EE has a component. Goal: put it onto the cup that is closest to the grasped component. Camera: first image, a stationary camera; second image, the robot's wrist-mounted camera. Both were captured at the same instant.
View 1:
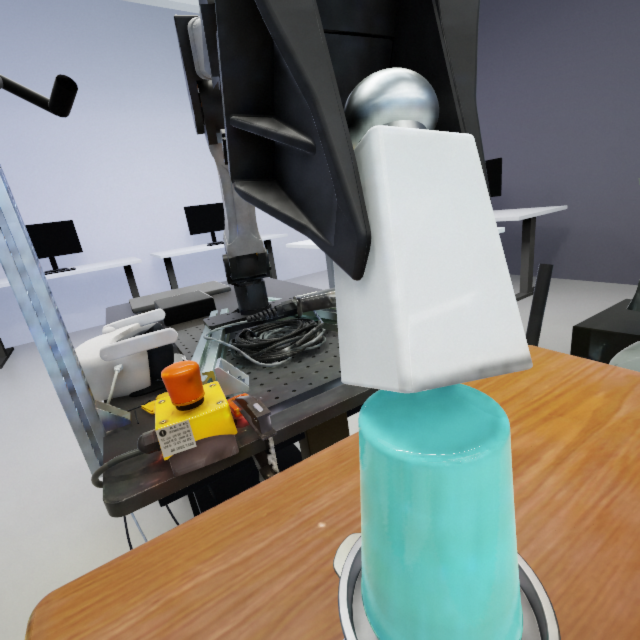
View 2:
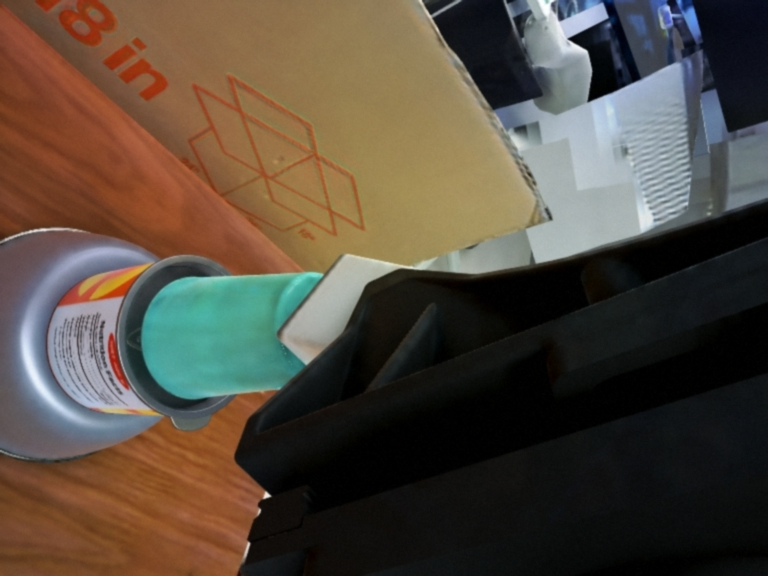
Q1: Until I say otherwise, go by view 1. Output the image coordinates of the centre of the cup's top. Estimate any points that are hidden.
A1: (429, 410)

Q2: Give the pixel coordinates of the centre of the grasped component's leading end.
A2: (427, 377)

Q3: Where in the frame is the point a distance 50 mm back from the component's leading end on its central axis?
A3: (399, 191)

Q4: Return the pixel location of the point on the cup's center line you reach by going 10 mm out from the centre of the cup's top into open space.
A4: (427, 377)

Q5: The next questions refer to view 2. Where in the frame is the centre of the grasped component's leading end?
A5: (343, 326)

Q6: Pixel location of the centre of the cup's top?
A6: (320, 328)

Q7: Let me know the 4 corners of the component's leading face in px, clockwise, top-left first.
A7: (342, 250), (403, 320), (343, 400), (272, 334)

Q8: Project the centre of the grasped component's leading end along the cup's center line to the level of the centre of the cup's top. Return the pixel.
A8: (320, 328)

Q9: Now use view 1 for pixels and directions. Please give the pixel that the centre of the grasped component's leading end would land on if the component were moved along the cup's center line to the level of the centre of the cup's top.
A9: (428, 410)

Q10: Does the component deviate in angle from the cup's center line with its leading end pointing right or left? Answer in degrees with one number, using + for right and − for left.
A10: 6

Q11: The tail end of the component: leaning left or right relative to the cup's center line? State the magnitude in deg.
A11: Left, 6°

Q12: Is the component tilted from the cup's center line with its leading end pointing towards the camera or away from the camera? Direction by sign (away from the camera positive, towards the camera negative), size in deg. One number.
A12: -21

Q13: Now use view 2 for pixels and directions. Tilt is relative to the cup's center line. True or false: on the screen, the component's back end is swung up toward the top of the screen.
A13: False
